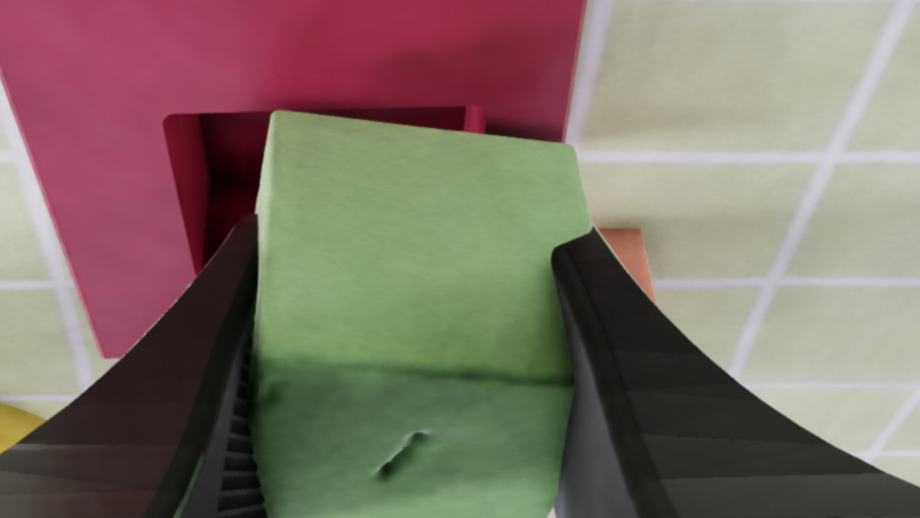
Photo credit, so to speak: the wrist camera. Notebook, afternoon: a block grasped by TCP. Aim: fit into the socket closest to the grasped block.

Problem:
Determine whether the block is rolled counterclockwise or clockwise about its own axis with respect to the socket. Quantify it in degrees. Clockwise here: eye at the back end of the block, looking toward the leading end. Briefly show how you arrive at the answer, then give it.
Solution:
Across its leading end, its midline runs from (254, 211) to (538, 244)
Matched to the socket, that would run from (254, 229) to (543, 226)
So it's rolled about 11° clockwise
Final answer: clockwise, 11°
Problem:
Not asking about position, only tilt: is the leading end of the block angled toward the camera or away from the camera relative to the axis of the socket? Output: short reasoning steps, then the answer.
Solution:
If it were straight, the block would be seen about 53° from end-on
It's seen about 48° from end-on
Its back end leans 53 - 48 = 5° toward the camera, so its leading end points away from the camera
Final answer: away
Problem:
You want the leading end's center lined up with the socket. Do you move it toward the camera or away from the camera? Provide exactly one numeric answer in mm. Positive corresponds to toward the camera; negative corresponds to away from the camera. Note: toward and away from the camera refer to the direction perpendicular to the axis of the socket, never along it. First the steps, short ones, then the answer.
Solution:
Leading end at (399, 227), socket at (330, 208)
Gap along the axis ≈ 7.5 mm
Pushed straight in, it lands at (397, 180)
Its miss has a component of 26.9 px toward the camera
Scale that way ≈ 4.87 px/mm
Offset = 26.9 / 4.87 = 5.5 mm
Final answer: -5.5
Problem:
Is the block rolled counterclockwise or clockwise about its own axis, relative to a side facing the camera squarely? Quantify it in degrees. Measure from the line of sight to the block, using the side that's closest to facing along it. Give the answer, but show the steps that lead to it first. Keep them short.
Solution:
Across its leading end, its midline runs from (254, 211) to (538, 244)
Square to the camera, that would run from (254, 230) to (543, 225)
So it's rolled about 11° clockwise
Final answer: clockwise, 11°
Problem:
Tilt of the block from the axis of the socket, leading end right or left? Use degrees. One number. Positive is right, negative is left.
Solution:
+1
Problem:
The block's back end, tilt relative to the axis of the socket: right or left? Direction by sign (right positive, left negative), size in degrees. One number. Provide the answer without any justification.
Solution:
-1
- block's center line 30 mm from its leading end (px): (403, 439)
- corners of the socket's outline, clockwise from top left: (159, 112), (486, 105), (472, 287), (199, 294)
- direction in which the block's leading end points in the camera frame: [-0.02, -0.70, 0.71]
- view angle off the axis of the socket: 52°
